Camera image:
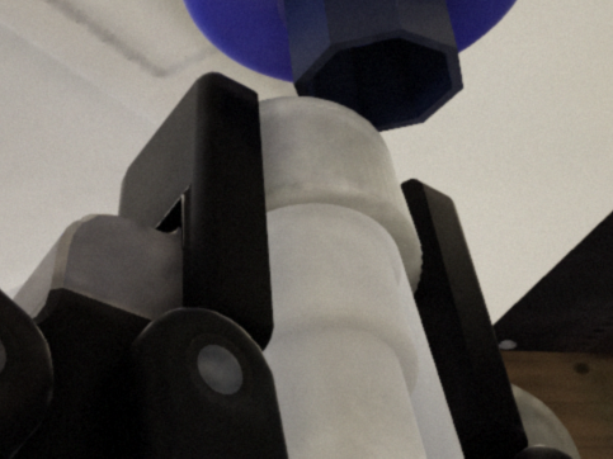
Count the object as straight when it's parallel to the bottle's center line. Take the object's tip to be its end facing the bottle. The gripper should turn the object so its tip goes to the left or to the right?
So the tip goes to the right.
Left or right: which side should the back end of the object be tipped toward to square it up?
Left
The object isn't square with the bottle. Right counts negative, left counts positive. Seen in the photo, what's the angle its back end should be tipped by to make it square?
4.3°
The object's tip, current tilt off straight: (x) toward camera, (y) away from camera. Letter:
y
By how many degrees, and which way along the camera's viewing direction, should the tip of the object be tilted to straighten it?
20.8° toward the camera
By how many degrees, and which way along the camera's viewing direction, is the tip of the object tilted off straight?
20.8° away from the camera
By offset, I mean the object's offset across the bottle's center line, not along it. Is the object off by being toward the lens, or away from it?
Away from the lens, 7 mm.
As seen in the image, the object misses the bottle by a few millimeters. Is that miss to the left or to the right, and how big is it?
To the left, 14 mm
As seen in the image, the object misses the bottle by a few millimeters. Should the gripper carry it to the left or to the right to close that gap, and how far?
To the right, 14 mm
